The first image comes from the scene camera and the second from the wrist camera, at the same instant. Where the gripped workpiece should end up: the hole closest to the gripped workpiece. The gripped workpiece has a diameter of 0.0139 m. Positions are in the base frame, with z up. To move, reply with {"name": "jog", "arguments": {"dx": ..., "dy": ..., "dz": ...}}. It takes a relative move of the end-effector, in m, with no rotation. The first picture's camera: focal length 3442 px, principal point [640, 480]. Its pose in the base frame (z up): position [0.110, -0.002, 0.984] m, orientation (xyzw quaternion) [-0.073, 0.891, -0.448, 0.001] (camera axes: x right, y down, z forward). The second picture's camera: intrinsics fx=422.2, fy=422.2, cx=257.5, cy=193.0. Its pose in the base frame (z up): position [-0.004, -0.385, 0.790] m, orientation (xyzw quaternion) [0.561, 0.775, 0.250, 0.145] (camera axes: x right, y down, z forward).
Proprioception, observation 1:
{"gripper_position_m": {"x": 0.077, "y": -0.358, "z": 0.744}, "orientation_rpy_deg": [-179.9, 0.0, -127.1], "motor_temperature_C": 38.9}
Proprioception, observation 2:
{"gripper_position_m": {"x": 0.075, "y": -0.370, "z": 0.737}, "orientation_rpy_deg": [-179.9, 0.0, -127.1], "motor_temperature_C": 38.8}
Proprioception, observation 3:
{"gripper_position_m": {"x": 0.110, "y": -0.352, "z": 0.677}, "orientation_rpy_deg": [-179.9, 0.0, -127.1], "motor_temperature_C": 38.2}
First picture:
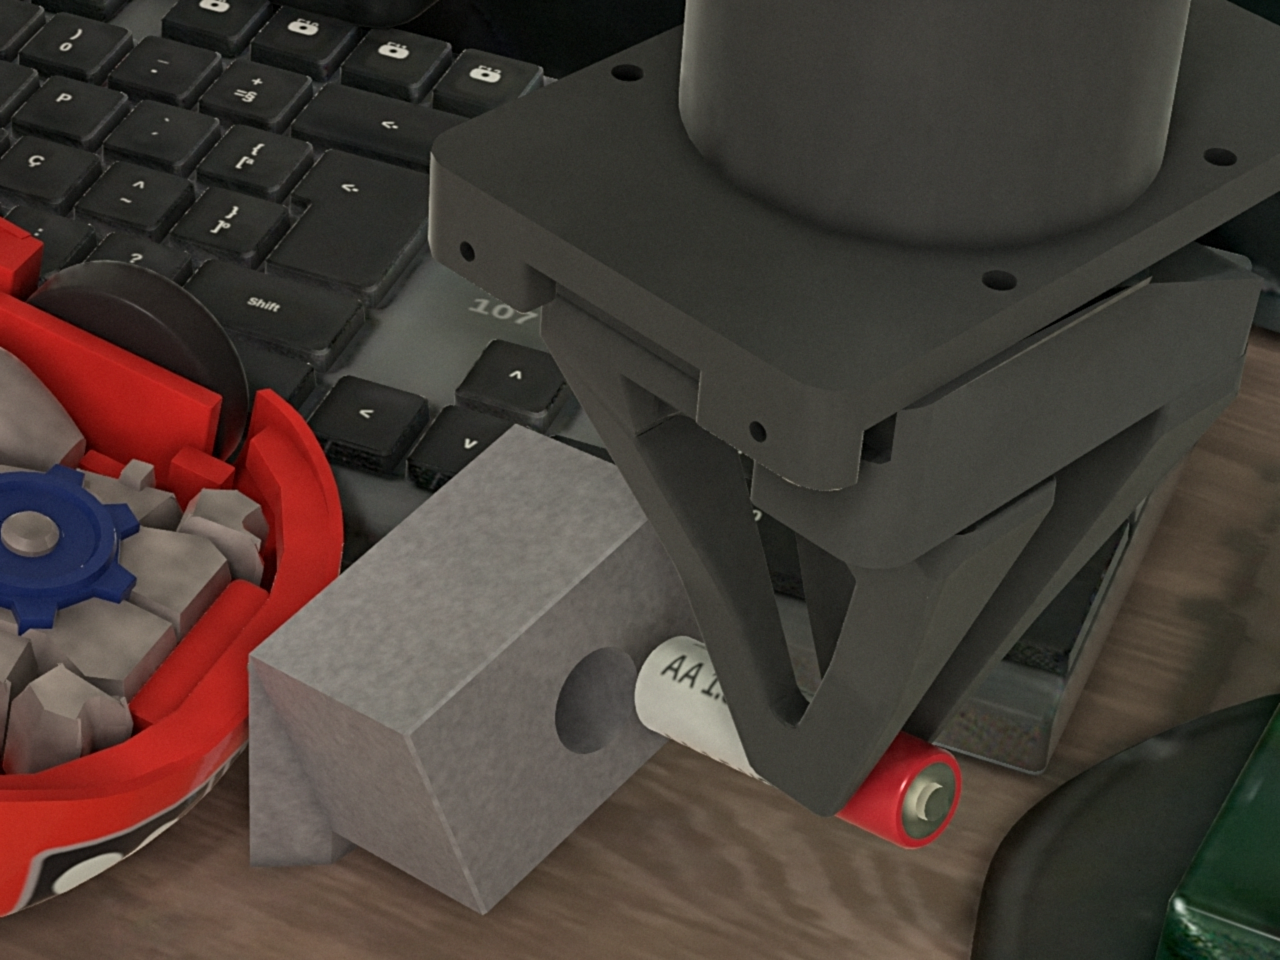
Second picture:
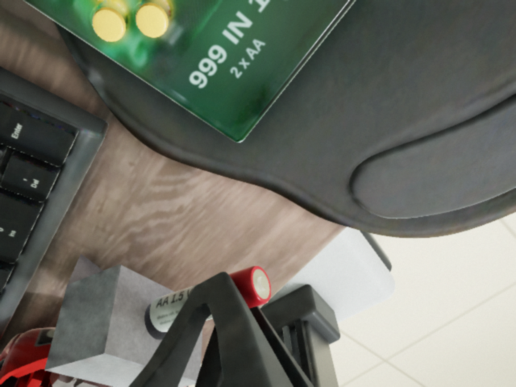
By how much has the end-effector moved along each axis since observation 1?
{"x": 0.033, "y": 0.006, "z": -0.067}
